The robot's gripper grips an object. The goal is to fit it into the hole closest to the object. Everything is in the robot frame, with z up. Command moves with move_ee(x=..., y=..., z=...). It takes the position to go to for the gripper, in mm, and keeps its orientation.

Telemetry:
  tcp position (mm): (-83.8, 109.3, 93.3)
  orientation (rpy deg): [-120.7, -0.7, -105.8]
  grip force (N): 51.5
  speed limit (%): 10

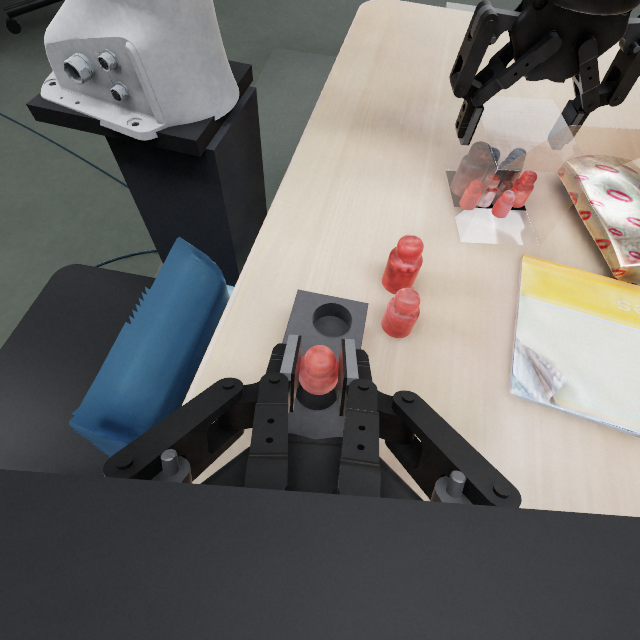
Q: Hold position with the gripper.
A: move_ee(x=-83.8, y=109.3, z=93.3)
